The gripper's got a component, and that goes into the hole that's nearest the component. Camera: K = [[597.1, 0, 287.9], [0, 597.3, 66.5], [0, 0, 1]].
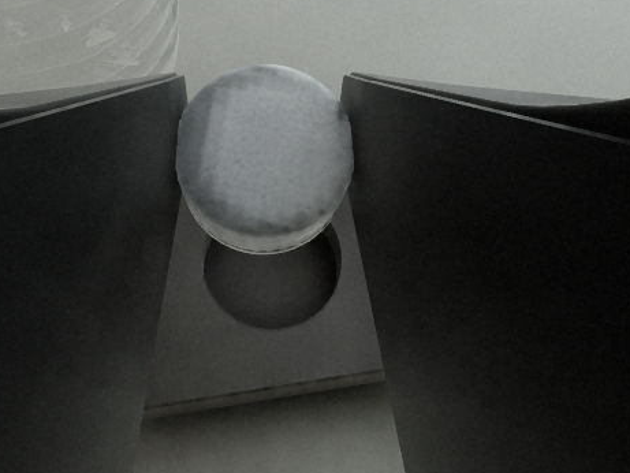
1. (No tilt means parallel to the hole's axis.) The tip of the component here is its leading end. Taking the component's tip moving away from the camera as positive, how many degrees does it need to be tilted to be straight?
-10.7°

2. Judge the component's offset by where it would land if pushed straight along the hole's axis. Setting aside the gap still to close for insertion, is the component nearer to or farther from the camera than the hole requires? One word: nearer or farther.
farther

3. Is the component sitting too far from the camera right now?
Yes
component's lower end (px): [264, 169]
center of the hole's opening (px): [271, 254]
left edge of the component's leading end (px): [182, 162]
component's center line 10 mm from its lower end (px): [264, 151]
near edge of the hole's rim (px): [266, 329]
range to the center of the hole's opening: 13.3 cm
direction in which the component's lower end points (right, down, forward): [-0.05, 0.44, 0.90]
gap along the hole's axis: 32 mm
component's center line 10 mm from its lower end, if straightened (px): [266, 140]
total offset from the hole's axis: 5 mm
